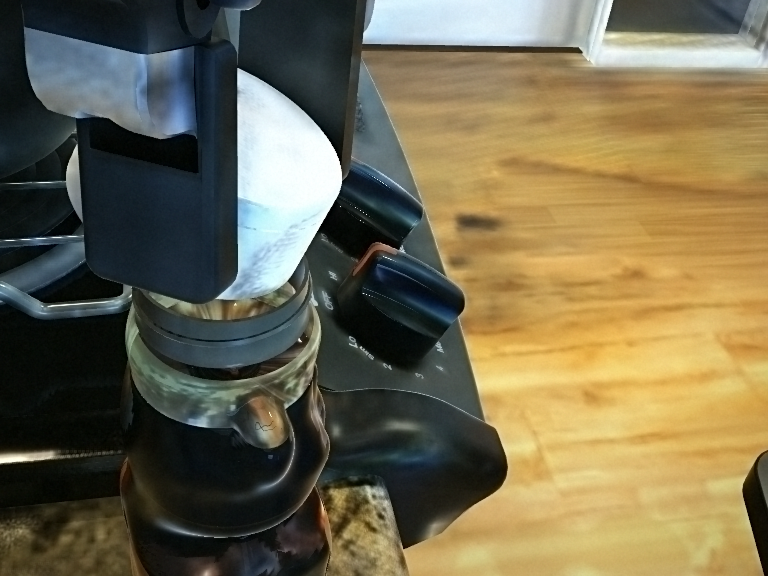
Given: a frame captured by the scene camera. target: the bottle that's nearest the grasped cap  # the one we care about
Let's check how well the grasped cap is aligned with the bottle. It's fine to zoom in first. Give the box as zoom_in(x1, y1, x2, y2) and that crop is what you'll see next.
zoom_in(0, 40, 400, 440)
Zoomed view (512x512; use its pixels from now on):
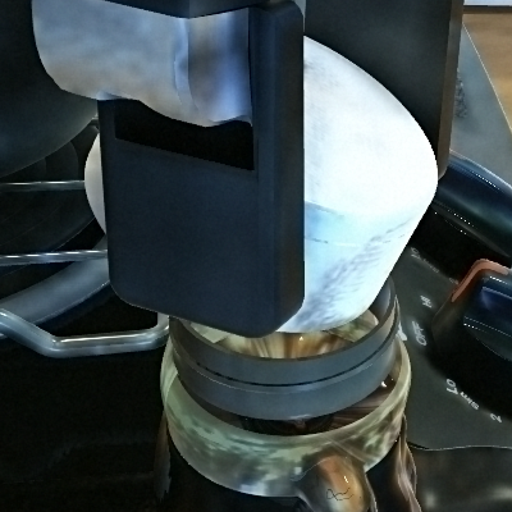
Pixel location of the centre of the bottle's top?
[285, 290]
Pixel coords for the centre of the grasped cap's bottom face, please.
[241, 219]
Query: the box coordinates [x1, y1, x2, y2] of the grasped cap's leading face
[83, 119, 380, 333]
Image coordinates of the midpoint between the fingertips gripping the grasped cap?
[304, 242]
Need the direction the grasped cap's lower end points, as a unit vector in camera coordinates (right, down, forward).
[-0.50, 0.68, 0.54]
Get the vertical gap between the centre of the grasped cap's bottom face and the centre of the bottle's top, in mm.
19.2
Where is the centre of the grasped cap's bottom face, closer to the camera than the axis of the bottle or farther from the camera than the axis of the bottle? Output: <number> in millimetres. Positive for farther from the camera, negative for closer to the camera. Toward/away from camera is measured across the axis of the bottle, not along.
-9.6
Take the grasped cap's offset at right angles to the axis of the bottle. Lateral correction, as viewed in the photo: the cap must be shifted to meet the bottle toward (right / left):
Right
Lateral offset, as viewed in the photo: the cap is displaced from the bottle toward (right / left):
Left
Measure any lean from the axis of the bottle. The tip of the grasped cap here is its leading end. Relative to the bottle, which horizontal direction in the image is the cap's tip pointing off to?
Left
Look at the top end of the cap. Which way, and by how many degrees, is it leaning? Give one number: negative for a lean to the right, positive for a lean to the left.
-23.6°
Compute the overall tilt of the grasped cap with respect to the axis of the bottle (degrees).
24.0
